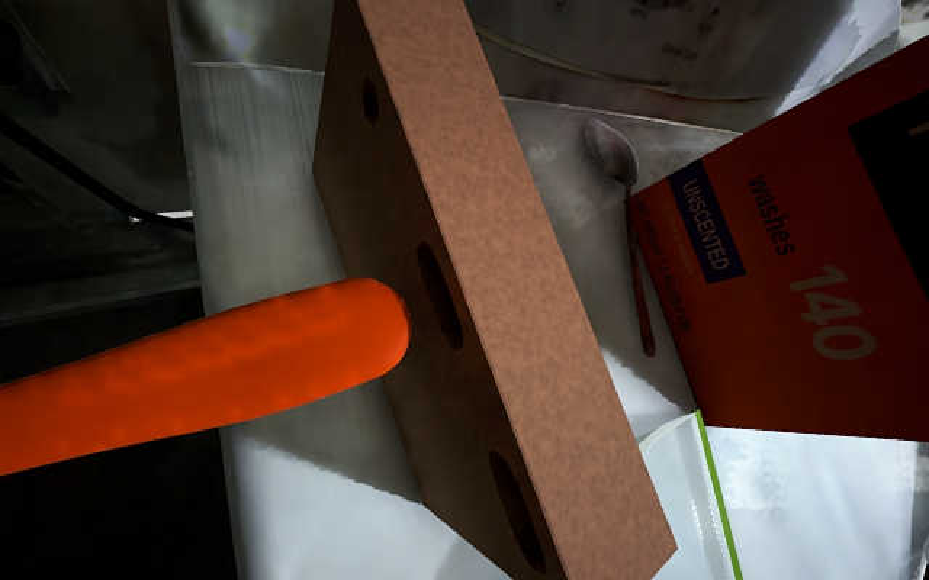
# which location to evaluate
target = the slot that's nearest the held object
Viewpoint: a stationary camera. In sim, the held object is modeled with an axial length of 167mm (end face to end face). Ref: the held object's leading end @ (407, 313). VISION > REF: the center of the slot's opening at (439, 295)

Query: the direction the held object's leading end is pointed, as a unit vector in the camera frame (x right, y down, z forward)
[0.88, -0.27, 0.39]
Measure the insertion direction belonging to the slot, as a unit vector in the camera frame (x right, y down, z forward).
[0.83, -0.26, 0.49]
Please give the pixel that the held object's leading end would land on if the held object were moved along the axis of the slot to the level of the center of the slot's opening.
(433, 305)
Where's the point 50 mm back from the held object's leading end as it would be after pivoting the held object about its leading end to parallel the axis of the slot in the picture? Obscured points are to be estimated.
(125, 403)
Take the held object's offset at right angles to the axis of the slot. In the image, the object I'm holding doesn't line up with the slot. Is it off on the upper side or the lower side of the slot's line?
lower
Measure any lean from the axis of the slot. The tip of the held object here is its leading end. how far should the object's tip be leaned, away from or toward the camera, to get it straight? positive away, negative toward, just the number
+6.5°
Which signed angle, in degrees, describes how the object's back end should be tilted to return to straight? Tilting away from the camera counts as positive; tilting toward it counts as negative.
-6.5°
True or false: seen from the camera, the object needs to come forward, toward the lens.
True
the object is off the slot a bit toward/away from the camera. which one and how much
away, 4.5 mm
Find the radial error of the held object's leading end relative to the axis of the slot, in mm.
4.8 mm
